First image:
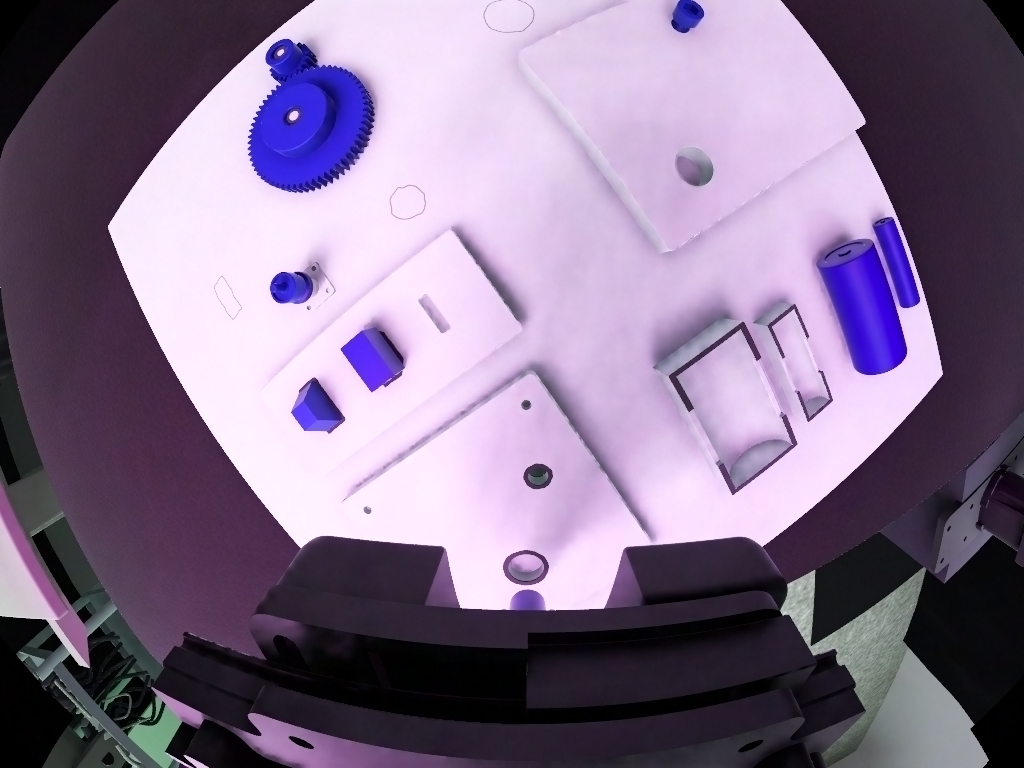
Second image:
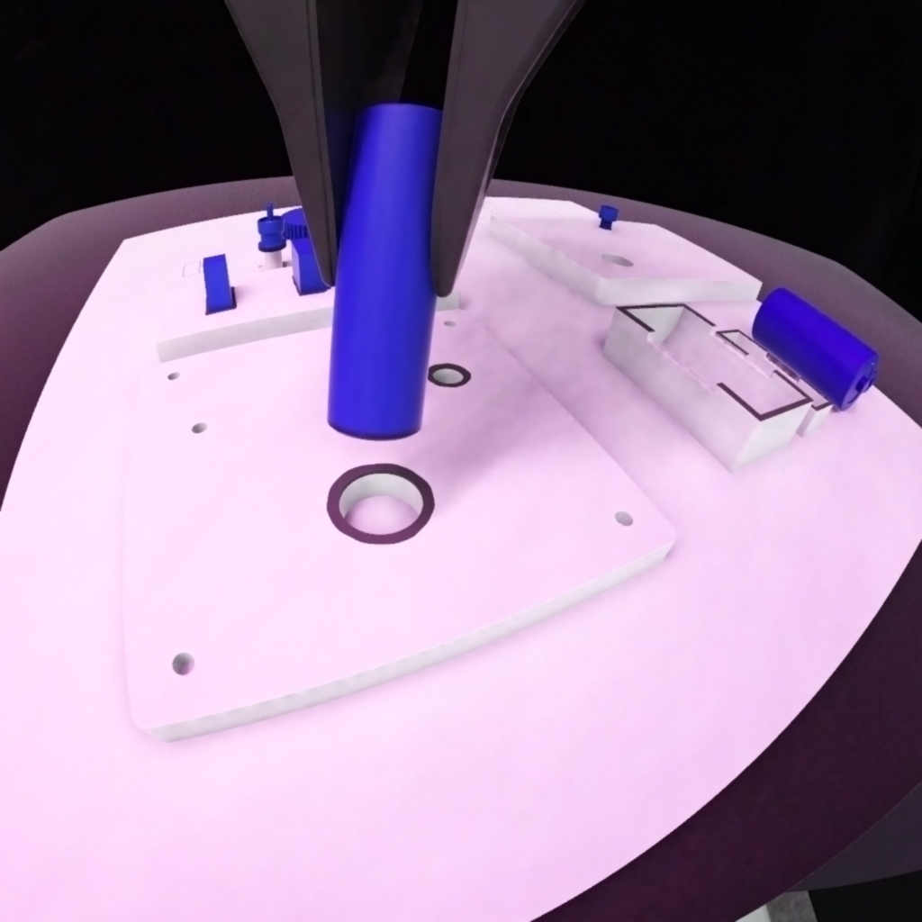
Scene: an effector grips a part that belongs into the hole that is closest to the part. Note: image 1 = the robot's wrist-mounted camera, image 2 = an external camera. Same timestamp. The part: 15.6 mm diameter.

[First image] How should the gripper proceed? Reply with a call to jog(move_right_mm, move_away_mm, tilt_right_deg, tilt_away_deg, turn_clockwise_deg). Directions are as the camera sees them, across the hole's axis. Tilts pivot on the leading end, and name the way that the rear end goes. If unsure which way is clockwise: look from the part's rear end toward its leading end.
jog(-0.3, -3.6, 0, 20, 0)
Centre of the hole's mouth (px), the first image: x=526, y=568
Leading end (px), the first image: x=527, y=604
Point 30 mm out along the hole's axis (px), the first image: x=526, y=610
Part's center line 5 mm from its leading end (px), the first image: x=527, y=609
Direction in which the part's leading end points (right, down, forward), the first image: [0.03, 0.14, 0.99]
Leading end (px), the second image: x=374, y=424
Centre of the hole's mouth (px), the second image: x=380, y=501
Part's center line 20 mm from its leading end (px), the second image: x=385, y=301
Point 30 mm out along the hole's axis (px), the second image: x=377, y=375
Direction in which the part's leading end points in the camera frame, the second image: [-0.13, 0.91, 0.39]
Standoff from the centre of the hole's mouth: 23 mm
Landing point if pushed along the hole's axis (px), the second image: x=377, y=514
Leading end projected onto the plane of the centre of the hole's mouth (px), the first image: x=527, y=574
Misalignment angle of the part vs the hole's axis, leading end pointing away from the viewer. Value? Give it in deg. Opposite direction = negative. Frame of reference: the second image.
-20
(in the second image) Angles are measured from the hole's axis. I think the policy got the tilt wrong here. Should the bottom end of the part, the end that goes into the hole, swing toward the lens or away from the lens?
away
